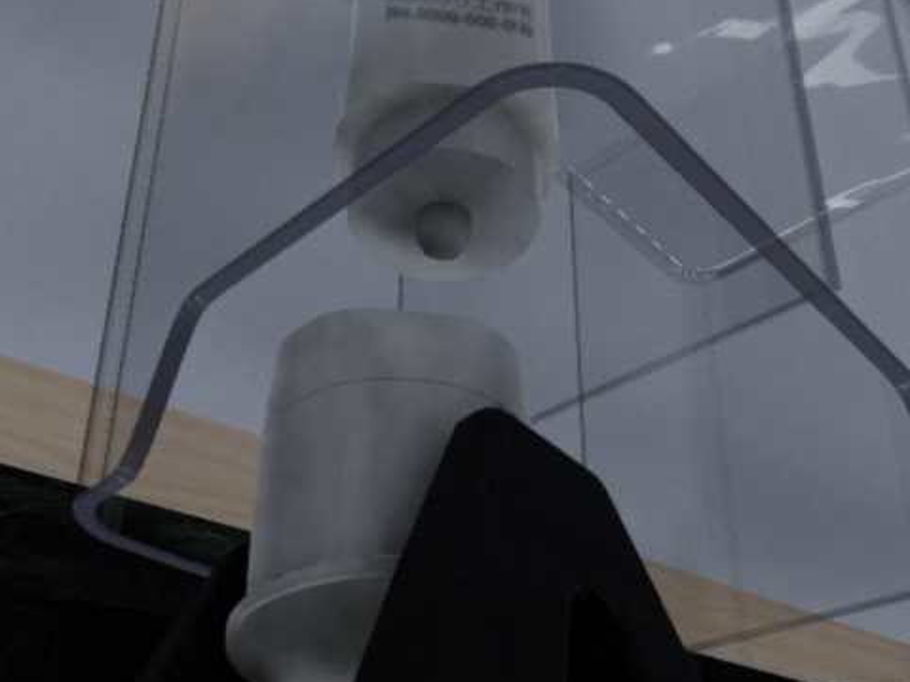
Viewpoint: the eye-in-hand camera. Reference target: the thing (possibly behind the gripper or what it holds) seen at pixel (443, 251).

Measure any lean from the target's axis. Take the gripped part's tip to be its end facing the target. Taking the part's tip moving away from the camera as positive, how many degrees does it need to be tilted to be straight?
-6°
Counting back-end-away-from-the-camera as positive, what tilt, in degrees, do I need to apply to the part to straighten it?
6 degrees
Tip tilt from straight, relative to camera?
6° away from the camera.
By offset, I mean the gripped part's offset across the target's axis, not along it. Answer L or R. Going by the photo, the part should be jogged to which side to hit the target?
R
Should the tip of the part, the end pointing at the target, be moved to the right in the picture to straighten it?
Yes
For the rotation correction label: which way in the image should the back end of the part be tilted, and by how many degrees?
Left, 2°
